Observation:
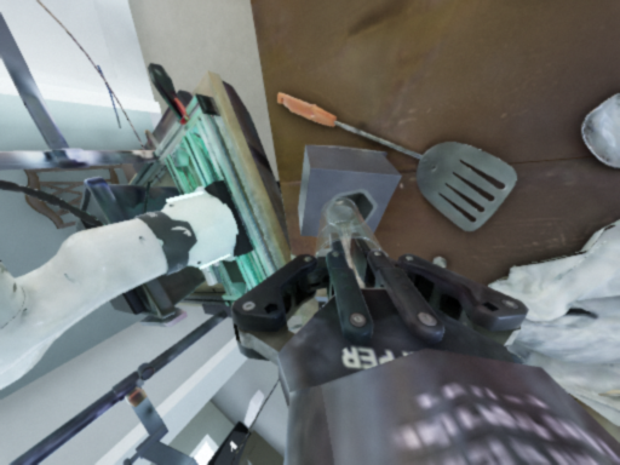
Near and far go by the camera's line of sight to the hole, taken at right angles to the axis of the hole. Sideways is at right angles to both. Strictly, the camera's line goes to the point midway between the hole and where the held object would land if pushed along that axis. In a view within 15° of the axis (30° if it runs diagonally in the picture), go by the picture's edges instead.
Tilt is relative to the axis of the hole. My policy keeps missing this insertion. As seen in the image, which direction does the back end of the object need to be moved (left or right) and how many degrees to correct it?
Right, 5 degrees
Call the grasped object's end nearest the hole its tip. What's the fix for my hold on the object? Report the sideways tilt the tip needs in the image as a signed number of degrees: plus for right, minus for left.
-5°
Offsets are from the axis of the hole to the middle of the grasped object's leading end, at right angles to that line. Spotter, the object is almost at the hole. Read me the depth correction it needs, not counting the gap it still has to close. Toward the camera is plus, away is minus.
-8.4 mm
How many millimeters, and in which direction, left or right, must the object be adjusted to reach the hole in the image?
10.9 mm, right
